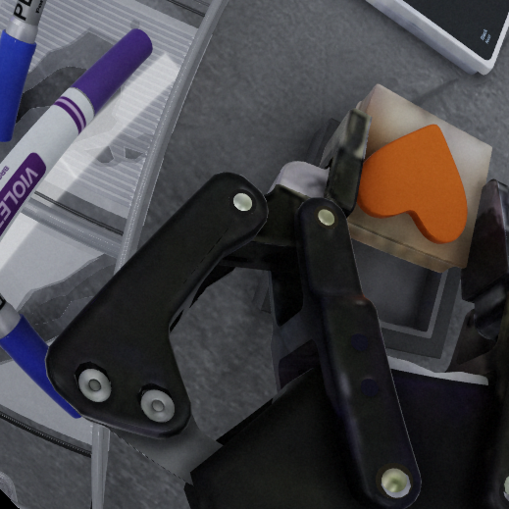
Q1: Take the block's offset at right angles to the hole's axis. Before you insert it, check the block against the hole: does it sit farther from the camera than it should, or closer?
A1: Closer
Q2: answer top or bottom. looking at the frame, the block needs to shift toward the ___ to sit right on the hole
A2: bottom
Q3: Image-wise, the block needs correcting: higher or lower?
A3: Lower
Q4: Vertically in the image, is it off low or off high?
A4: High
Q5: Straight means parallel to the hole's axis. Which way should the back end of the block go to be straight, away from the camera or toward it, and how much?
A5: Toward the camera, 3 degrees.
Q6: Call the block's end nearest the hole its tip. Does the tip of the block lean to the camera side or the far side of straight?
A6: It leans to the camera side, by 3°.
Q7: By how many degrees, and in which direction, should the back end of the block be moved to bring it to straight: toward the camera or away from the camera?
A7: 3°, toward the camera
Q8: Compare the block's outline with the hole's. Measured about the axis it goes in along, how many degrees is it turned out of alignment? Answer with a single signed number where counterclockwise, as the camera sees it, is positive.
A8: -3 degrees
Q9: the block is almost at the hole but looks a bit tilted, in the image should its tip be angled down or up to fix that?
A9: its tip should be angled up.
